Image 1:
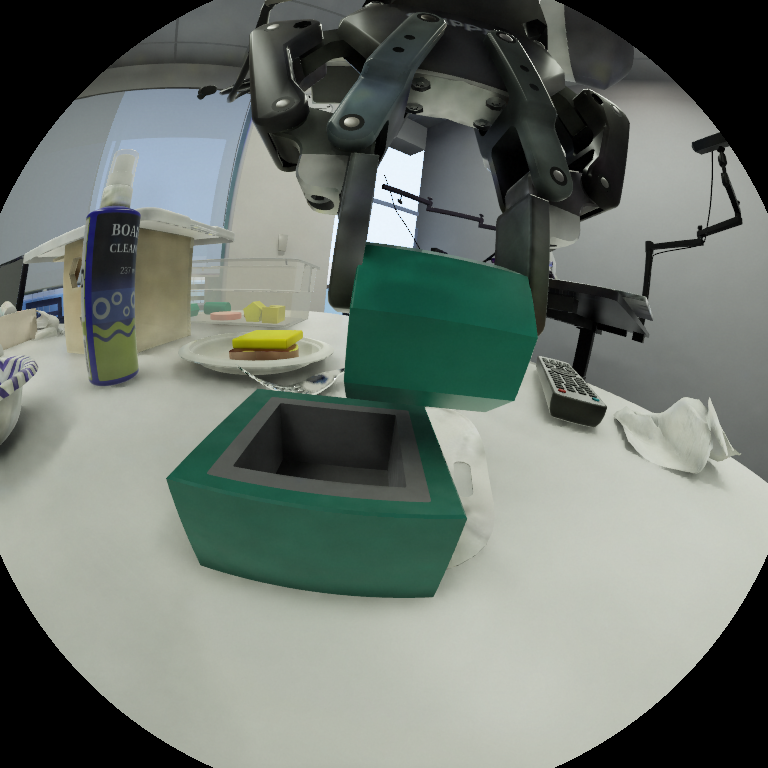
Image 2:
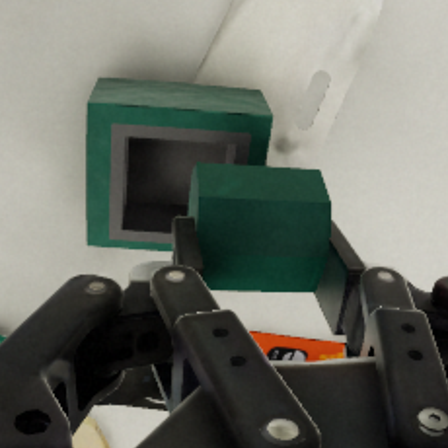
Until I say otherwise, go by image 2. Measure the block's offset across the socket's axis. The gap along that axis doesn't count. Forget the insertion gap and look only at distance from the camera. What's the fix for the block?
Move it away from the camera.
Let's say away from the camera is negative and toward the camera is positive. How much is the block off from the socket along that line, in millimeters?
+3.1 mm
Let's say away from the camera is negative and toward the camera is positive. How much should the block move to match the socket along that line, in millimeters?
-3.1 mm
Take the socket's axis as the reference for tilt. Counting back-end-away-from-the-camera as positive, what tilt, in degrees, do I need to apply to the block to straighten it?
-12 degrees
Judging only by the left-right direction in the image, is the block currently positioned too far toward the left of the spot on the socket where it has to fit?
No
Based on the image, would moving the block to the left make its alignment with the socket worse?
No
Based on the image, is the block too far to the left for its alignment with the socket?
No
